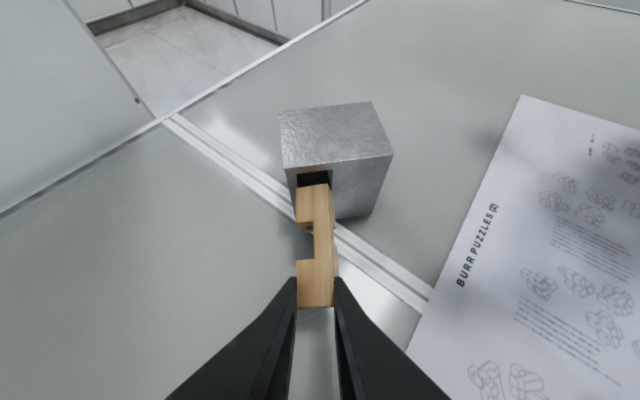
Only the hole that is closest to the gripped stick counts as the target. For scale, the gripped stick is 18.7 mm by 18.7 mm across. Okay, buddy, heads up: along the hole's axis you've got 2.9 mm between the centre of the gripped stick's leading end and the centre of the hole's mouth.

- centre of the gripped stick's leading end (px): (315, 192)
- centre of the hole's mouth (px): (314, 183)
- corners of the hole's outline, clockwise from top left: (294, 174), (332, 169), (331, 190), (298, 195)
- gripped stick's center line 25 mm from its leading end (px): (317, 232)
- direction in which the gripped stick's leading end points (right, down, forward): [-0.04, -0.90, 0.43]
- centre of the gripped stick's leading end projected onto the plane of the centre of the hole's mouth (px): (314, 188)

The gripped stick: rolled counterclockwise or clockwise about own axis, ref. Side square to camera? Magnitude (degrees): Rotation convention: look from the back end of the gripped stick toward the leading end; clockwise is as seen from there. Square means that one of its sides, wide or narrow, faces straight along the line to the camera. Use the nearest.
counterclockwise, 13°

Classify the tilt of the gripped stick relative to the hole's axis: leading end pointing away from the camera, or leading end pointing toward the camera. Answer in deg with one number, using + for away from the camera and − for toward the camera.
-6

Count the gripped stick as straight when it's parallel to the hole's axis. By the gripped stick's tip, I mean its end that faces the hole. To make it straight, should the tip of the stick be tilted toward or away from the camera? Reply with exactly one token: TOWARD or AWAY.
AWAY

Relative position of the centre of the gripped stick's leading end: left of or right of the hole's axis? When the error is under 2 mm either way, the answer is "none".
none

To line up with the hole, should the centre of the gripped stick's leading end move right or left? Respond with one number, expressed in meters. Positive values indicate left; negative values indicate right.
-0.0005

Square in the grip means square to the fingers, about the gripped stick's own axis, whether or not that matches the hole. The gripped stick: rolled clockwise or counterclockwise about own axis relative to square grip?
counterclockwise

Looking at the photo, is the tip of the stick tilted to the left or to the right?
To the right.

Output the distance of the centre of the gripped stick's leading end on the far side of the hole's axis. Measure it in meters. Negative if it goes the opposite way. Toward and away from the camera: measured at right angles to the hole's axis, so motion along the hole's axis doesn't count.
0.0052

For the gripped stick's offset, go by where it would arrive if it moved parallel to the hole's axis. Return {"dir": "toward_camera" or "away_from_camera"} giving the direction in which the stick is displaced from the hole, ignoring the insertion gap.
{"dir": "away_from_camera"}

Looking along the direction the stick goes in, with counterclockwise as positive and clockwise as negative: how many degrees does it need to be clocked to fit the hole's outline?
-13°
